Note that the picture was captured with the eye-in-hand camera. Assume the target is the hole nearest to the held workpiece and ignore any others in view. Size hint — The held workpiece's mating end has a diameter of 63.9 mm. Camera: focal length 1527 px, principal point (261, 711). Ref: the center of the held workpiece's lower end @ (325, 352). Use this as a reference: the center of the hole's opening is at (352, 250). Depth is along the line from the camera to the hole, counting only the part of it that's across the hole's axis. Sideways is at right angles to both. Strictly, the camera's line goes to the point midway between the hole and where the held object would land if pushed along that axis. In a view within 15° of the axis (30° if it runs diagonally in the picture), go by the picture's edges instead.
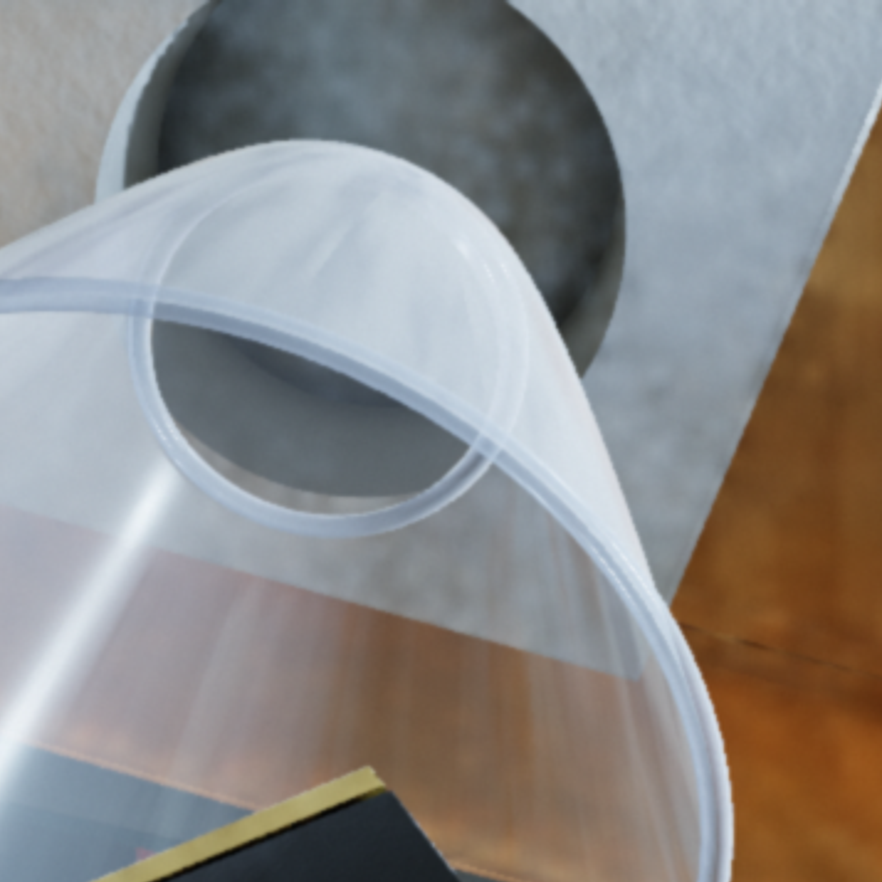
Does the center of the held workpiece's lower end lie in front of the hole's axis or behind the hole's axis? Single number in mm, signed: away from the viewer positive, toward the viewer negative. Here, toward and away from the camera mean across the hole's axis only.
9
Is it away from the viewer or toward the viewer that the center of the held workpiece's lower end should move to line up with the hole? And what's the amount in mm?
Toward, 9 mm
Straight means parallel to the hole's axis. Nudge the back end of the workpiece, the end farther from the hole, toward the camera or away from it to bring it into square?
Toward the camera
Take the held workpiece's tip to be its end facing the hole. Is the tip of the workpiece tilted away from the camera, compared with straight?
No
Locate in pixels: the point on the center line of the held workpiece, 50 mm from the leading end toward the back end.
(249, 546)
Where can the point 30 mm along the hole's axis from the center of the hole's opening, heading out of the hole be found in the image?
(318, 323)
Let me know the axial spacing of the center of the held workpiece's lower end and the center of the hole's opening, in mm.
13 mm
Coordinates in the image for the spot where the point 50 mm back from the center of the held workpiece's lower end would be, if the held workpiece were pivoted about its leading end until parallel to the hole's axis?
(251, 522)
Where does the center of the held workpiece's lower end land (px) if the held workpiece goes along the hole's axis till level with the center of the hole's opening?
(339, 319)
